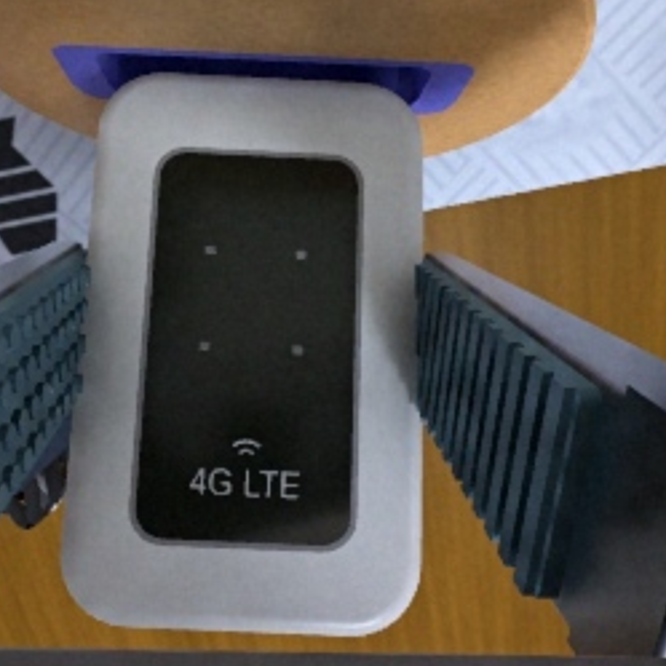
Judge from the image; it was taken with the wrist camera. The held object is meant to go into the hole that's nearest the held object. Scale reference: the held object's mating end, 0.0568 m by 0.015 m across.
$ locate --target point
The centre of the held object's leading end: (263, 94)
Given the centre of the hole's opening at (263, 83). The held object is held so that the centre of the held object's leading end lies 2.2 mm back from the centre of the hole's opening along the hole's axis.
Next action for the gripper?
Swing the held object's tail end 7° away from the camera, pivoting on its leading end. Then slide it straight in.
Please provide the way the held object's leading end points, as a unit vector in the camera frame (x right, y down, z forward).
[0.04, -0.99, 0.16]
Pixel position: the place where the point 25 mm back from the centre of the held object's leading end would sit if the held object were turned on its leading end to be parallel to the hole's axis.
(256, 228)
